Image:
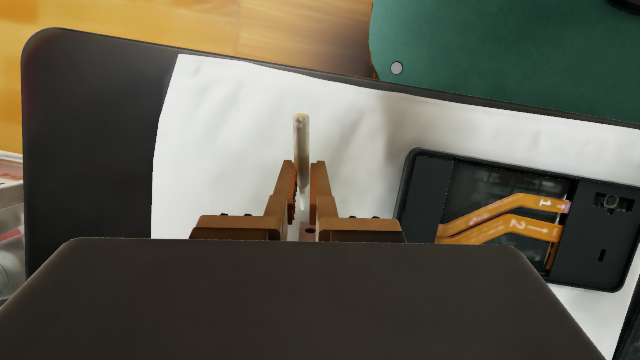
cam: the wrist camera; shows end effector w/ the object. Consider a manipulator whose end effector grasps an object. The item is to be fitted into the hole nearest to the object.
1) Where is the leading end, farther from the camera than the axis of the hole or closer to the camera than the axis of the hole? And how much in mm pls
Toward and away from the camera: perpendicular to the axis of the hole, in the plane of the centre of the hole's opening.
closer, 18.5 mm

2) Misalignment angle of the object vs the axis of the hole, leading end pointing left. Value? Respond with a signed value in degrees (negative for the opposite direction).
0
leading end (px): [302, 209]
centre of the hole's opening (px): [310, 230]
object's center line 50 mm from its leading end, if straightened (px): [300, 128]
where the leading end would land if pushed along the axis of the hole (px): [303, 251]
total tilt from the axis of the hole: 2°
